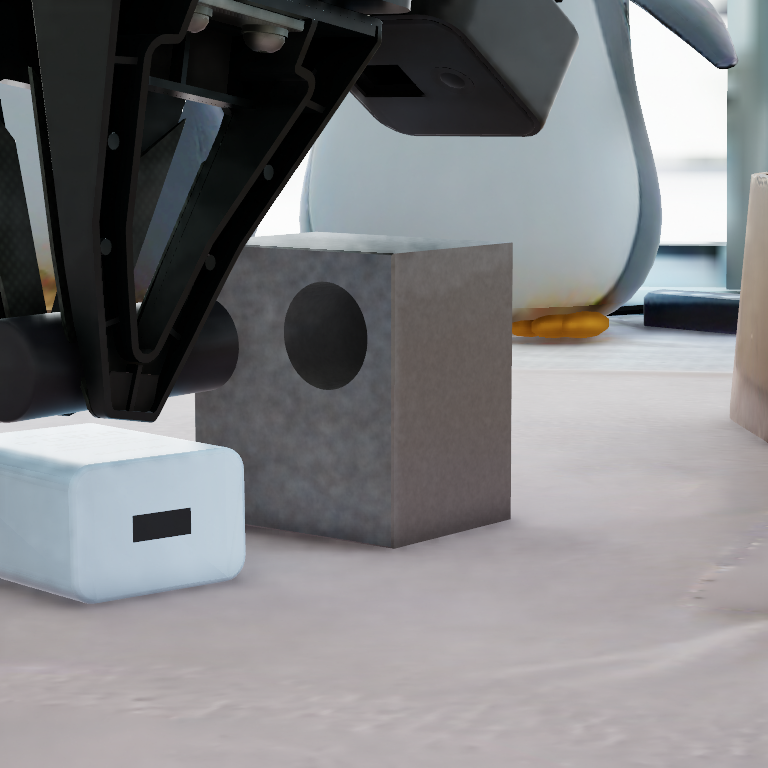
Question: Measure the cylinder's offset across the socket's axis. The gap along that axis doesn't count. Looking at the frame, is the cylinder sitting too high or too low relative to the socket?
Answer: Too high

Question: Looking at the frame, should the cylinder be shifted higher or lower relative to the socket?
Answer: Lower
